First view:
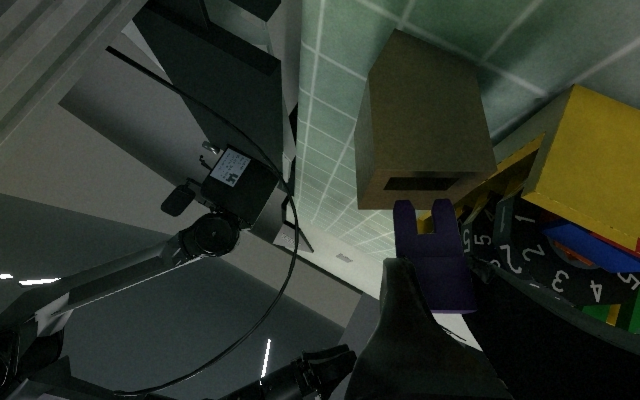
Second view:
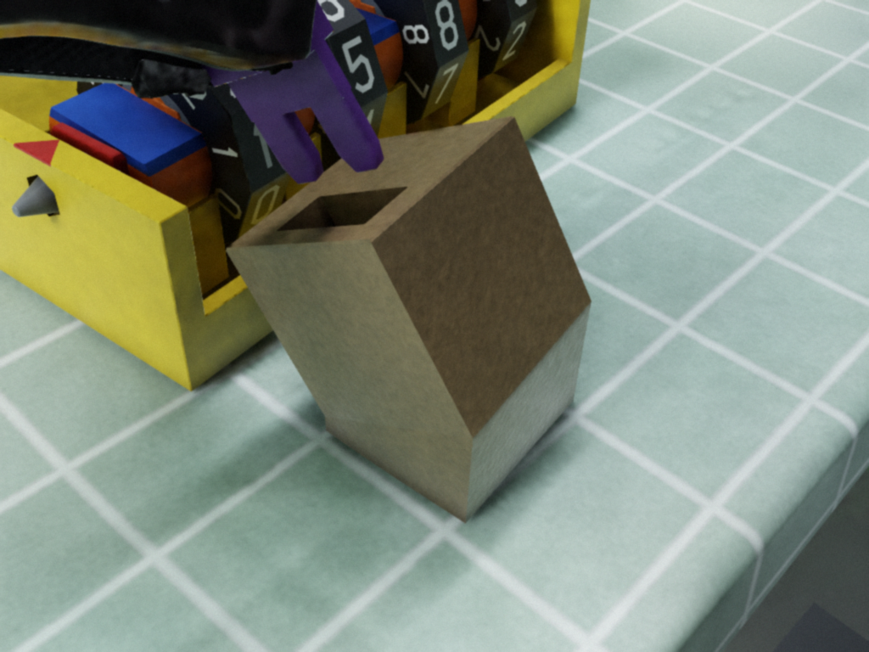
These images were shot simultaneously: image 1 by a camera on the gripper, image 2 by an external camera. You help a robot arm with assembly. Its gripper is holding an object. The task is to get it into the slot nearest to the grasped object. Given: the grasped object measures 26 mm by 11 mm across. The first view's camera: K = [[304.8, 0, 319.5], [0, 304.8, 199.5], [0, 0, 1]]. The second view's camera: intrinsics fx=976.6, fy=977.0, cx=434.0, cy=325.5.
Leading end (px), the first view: (421, 200)
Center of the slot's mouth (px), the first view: (419, 184)
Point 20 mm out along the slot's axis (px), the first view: (425, 229)
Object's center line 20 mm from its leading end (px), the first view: (427, 243)
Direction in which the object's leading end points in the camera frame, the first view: [0.03, -0.90, 0.44]
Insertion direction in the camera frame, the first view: [-0.01, -0.94, 0.35]
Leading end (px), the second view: (340, 173)
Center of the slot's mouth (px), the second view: (340, 209)
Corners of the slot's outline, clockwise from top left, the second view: (275, 231), (319, 196), (408, 186), (364, 224)
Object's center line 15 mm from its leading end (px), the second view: (304, 112)
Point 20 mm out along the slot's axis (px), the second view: (294, 122)
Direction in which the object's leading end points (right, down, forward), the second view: [0.44, 0.74, 0.51]
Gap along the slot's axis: 5.2 mm
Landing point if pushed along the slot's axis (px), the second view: (351, 195)
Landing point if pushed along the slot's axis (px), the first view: (420, 189)
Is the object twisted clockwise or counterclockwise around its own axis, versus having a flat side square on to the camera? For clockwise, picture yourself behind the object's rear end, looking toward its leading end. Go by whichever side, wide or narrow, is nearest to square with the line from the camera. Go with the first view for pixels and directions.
Clockwise
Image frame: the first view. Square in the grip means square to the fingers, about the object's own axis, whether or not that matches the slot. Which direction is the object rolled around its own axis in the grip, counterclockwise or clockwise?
Counterclockwise
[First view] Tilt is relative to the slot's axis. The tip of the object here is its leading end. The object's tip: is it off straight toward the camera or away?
Away, by 6°.
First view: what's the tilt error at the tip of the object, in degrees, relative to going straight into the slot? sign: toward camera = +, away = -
-6°
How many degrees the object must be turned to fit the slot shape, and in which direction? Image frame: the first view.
9° clockwise
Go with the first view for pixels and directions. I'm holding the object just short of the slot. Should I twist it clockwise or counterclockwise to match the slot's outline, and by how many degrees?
Clockwise, 9 degrees.
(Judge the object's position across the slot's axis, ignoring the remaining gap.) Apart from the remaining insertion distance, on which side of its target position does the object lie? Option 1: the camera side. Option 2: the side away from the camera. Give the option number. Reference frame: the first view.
2
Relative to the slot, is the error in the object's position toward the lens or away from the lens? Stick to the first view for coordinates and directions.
Away from the lens
